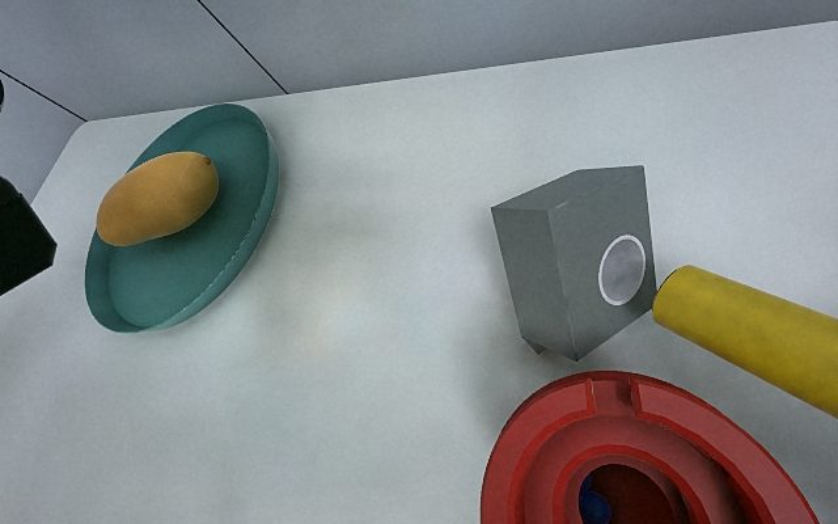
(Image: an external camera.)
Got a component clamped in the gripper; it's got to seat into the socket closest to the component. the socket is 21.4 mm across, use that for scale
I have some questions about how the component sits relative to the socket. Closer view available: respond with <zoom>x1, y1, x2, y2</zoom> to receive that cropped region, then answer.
<zoom>448, 100, 838, 490</zoom>
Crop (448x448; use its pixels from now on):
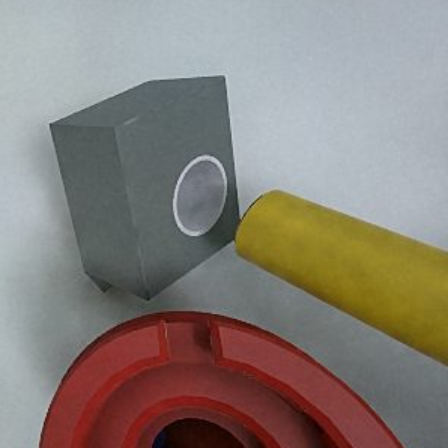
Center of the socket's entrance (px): (201, 196)
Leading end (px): (259, 223)
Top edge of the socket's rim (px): (209, 160)
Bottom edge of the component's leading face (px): (241, 257)
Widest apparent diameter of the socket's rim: 73 px
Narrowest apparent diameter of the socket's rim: 45 px
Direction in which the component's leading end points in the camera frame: [-0.43, -0.37, 0.82]
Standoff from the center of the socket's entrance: 0.017 m
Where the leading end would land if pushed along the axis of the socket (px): (199, 210)
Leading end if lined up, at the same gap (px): (261, 207)
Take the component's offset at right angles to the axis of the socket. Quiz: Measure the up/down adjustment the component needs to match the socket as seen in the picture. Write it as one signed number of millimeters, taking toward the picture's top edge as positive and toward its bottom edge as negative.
+4 mm
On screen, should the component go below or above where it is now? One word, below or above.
above
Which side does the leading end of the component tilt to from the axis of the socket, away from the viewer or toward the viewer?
Toward
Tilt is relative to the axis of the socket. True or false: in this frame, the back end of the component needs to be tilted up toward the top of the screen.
True
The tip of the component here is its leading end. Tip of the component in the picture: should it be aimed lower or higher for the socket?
lower
